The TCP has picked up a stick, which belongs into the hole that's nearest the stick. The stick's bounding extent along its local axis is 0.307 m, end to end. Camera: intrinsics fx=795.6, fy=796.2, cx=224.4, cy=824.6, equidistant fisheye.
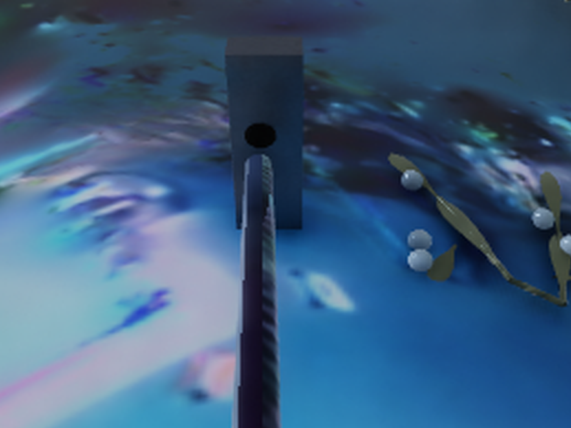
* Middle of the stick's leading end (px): (258, 165)
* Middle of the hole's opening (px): (260, 135)
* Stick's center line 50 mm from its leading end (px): (258, 210)
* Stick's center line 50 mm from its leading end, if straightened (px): (254, 230)
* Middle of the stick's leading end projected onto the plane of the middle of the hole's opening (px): (259, 150)
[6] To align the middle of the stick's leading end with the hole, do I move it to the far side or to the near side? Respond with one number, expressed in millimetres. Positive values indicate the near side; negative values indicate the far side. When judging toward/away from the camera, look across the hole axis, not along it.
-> 7.6
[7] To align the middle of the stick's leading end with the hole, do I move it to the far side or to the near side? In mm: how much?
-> Near side, 7.6 mm
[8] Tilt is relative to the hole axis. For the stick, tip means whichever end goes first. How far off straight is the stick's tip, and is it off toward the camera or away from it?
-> 10°, away from the camera
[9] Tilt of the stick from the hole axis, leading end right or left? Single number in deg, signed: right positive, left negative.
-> -1
